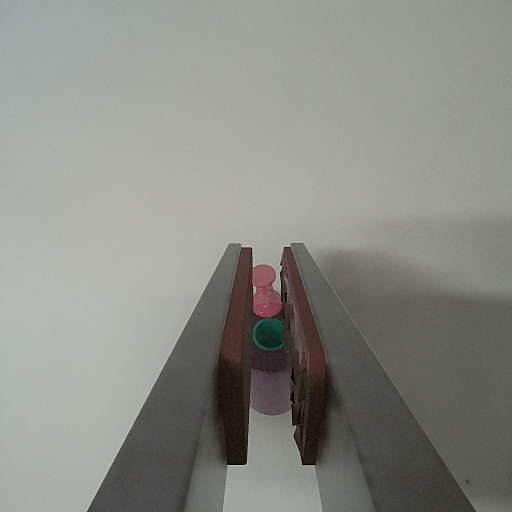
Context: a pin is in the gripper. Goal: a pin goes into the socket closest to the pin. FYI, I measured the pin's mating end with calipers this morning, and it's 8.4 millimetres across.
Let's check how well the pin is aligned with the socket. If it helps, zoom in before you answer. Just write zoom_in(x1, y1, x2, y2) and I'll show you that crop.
zoom_in(230, 270, 340, 380)
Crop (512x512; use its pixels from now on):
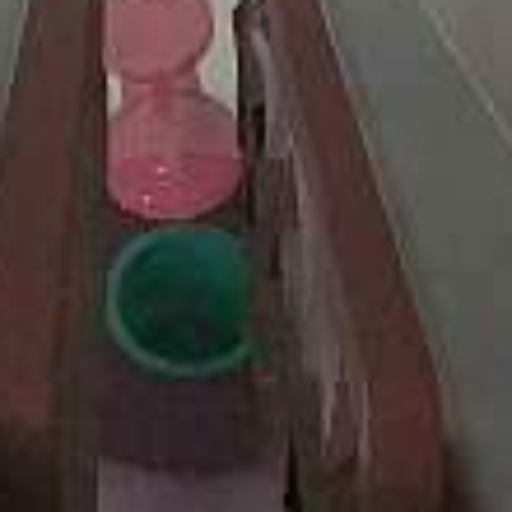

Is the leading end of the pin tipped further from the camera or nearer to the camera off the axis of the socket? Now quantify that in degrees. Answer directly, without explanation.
further, 1°

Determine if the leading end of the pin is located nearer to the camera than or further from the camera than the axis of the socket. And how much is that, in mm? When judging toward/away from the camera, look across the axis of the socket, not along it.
further, 2.5 mm

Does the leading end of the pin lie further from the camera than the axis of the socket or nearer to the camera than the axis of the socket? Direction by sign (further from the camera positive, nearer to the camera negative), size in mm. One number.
2.5

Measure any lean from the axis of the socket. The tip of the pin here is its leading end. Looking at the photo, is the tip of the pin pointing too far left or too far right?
It's pointing too far right.

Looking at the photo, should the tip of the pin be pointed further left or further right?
It should be pointed further left.

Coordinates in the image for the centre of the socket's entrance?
(188, 295)

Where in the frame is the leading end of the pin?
(188, 252)

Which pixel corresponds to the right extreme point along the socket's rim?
(260, 295)

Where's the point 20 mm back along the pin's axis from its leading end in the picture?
(156, 59)

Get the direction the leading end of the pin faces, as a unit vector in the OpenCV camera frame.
[0.13, 0.72, 0.69]

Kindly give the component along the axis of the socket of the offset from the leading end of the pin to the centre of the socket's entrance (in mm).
1.2 mm

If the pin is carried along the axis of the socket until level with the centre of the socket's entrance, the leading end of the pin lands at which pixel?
(188, 262)
